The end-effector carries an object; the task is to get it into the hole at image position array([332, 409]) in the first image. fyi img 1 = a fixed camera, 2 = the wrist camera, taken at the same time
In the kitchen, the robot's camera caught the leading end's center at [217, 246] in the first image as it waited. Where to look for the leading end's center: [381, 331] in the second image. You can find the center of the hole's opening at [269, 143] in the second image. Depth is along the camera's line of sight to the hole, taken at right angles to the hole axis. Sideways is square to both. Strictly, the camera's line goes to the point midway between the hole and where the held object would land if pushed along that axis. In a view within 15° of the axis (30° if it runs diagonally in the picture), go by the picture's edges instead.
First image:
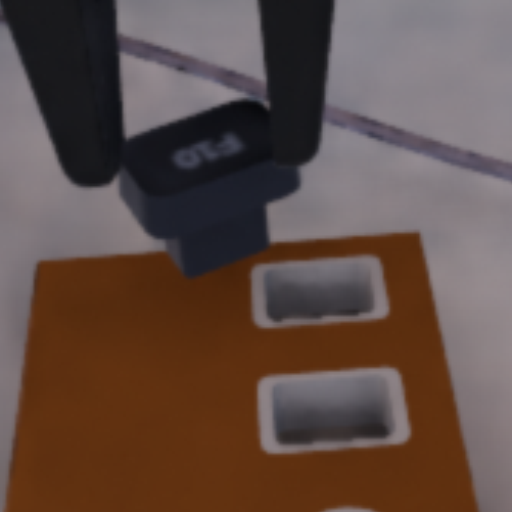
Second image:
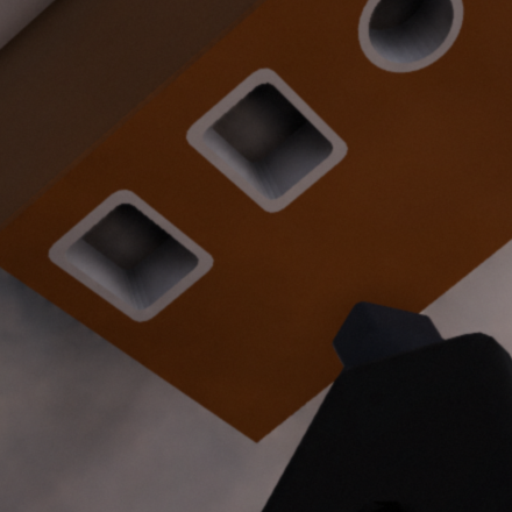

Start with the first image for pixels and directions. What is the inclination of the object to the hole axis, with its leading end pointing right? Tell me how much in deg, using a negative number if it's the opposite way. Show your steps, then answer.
Leading end at [217, 246]
10 mm back along its center line: [206, 160]
If it were straight, that would be at [208, 158]
The difference has a component of 2.5 px left
At about 11.42 px/mm, that's 2.5 / 11.42 = 0.2 mm
Its rear end leans asin(0.2 / 10) = 1° that way, so its leading end points right
So: 1
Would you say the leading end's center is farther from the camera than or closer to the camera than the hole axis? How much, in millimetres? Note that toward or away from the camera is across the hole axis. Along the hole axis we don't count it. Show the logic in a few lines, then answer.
The first image: leading end at [217, 246], hole at [332, 409]
The second image: leading end at [381, 331], hole at [269, 143]
Let g be the gap along the axis, d the offset away from the first image's camera, and s the offset to the right in the first image
s ≈ -9.6 mm
In the first image it looks 15.1 mm out along the axis: 0.7 g + 0.71 d + 0.03 s = 15.1
In the second image it looks 1.3 mm across the axis (right is positive): -0.96 d - 0.28 s = 1.3
Solving: g = 20.5 mm, d = 1.4 mm
So: 1.4 mm farther
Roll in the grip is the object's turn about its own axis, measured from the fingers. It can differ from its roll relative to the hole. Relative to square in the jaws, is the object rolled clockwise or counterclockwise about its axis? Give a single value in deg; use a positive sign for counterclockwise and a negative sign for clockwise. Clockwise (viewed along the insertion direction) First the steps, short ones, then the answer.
Across its leading end, its midline runs from [175, 263] to [259, 230]
Square in the fingers, that would run from [171, 251] to [264, 242]
So it's rolled about 24° counterclockwise
So: 24
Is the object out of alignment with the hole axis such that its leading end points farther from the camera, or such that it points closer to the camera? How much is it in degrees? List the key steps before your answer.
If it were straight, the object would be seen about 51° from end-on
It's seen about 50° from end-on
Its rear end leans 51 - 50 = 1° closer to the camera, so its leading end points farther from the camera
So: 1° farther
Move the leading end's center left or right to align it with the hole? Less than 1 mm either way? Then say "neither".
right
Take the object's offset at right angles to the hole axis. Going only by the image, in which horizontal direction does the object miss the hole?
Leftward
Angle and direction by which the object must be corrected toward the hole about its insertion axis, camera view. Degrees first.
24° clockwise
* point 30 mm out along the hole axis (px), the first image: [319, 162]
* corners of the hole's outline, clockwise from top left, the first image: [270, 383], [386, 374], [396, 436], [275, 446]
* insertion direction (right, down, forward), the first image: [0.06, 0.82, 0.58]
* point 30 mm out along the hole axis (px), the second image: [369, 339]
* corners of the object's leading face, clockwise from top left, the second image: [357, 299], [433, 316], [404, 362], [328, 347]
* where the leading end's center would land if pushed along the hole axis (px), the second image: [315, 205]
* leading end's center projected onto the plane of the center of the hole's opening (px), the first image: [234, 406]
